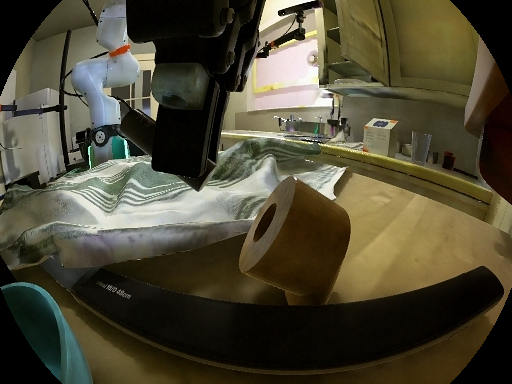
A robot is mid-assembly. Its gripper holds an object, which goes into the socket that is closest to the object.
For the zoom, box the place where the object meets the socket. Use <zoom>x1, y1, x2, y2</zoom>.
<zoom>80, 60, 310, 290</zoom>
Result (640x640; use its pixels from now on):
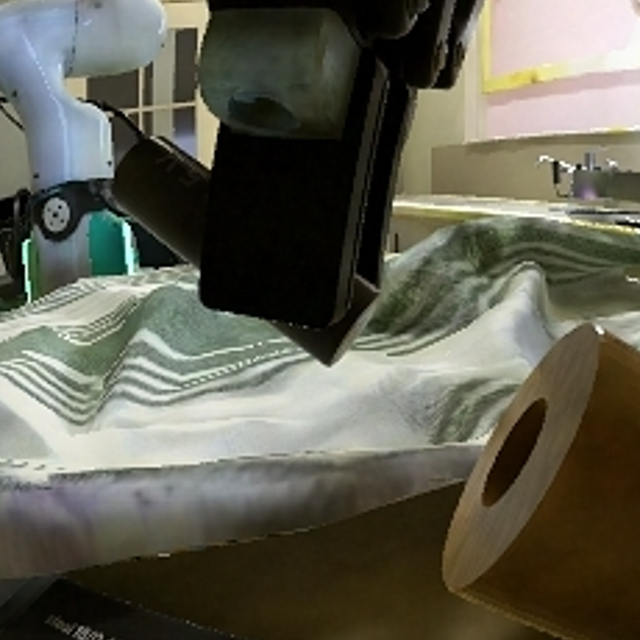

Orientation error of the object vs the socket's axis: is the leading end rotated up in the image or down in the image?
Down

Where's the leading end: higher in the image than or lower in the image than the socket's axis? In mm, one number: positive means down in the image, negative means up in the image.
-4

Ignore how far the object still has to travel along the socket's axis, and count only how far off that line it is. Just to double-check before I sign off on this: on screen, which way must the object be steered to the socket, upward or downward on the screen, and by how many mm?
Downward, 4 mm

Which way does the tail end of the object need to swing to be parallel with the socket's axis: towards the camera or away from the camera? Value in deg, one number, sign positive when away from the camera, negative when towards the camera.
+0.9

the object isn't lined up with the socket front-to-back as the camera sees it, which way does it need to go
forward, toward the camera
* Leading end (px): (359, 333)
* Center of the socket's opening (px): (513, 452)
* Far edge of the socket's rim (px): (502, 444)
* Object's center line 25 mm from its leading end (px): (236, 243)
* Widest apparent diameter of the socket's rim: 124 px
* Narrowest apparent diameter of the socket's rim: 30 px
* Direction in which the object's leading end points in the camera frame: [0.81, 0.58, 0.13]
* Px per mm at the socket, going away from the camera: 1.6
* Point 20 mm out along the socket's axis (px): (391, 384)
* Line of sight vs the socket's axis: 76.3 deg
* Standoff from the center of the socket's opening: 28 mm
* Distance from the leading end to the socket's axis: 7 mm
